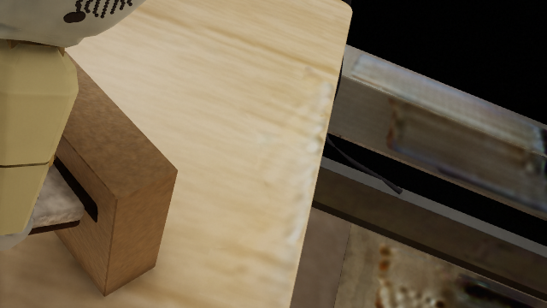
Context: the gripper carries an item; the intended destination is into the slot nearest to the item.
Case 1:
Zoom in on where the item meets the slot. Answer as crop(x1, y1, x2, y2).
crop(0, 118, 190, 308)
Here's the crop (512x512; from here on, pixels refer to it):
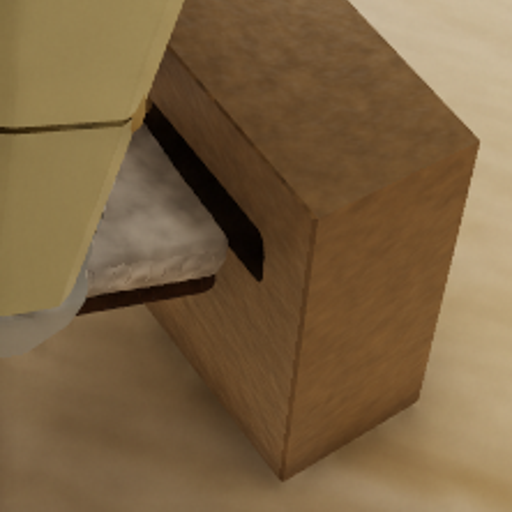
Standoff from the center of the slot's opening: 4 mm
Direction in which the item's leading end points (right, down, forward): [0.59, -0.06, 0.80]
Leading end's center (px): [149, 155]

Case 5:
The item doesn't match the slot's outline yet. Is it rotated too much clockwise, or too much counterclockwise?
It's rotated too much counterclockwise.

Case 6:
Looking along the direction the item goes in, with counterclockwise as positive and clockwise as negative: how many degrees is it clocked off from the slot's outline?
1.5°
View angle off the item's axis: 58.4 degrees
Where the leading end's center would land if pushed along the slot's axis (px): [168, 147]
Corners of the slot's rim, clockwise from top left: [78, 11], [266, 238], [261, 287], [80, 64]

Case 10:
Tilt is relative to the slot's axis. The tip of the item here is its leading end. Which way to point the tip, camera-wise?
Toward the camera.

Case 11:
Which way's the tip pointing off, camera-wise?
Away from the camera.
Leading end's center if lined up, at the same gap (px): [149, 153]

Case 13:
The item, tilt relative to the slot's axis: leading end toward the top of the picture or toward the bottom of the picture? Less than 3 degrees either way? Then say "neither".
Down
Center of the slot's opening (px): [167, 146]
